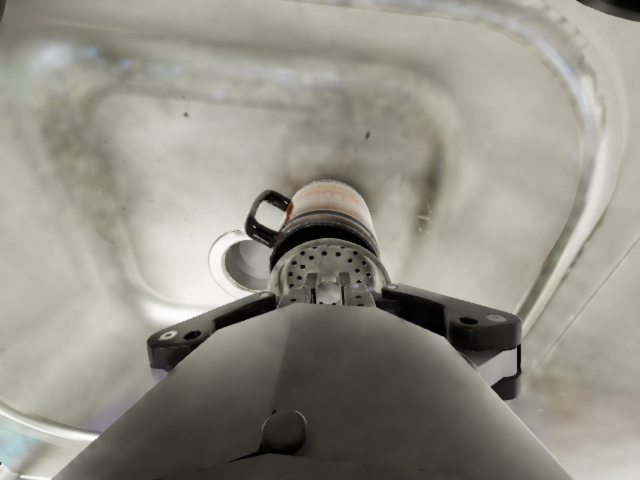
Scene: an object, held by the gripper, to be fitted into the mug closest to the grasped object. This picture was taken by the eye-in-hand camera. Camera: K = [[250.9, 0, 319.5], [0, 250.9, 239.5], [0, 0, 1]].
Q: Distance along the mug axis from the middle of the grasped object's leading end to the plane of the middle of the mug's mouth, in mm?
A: 6.5 mm
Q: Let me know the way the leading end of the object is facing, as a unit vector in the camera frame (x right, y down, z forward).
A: [0.05, -0.40, 0.92]
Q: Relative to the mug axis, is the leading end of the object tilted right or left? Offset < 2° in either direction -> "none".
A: none
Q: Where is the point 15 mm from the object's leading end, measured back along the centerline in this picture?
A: (329, 291)
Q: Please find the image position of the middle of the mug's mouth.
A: (324, 274)
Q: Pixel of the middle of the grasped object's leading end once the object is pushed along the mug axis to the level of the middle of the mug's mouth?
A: (329, 274)
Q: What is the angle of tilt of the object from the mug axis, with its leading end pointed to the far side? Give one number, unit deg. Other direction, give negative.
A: 5
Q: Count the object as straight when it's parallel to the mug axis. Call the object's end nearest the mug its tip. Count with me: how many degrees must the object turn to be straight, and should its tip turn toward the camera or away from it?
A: 5 degrees, toward the camera.
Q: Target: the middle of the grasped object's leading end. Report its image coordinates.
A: (329, 279)
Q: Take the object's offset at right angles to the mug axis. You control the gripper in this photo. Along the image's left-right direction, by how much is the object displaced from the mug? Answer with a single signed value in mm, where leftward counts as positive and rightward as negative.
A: -3.7 mm
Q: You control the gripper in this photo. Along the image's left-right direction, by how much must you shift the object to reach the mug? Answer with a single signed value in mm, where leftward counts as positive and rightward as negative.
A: +3.7 mm
